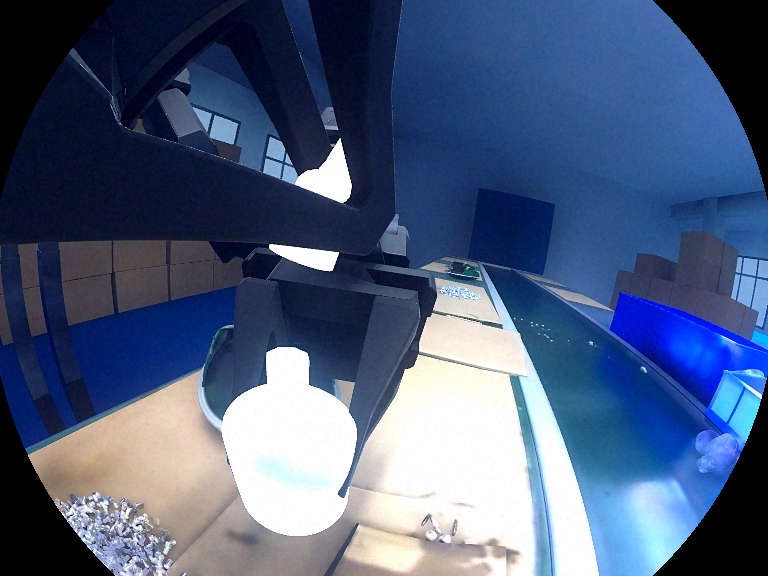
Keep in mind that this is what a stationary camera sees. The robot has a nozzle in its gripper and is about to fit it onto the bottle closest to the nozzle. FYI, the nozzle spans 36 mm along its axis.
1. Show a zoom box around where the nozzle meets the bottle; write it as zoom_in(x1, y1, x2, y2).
zoom_in(100, 110, 500, 510)
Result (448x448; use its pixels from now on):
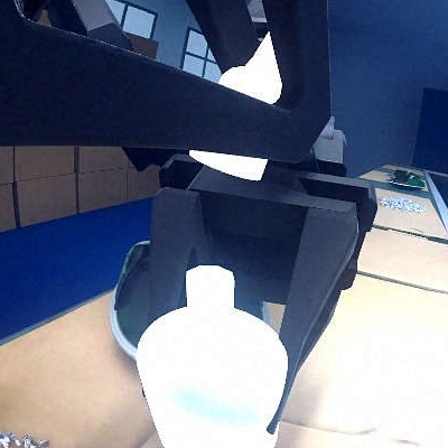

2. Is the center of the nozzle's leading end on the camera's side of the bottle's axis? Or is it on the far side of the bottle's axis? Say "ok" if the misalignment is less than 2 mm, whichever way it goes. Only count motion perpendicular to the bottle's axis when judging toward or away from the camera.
Camera's side

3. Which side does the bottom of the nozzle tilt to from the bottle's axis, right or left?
Left

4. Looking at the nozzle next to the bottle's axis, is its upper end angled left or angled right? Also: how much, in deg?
Right, 15 degrees
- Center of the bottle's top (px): [210, 276]
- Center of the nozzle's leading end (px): [225, 165]
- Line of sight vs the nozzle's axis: 82 degrees
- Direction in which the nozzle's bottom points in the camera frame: [-0.38, 0.91, 0.14]
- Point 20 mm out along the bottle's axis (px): [213, 200]
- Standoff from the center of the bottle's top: 28.7 mm
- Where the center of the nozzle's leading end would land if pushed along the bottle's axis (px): [218, 281]
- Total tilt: 15 degrees
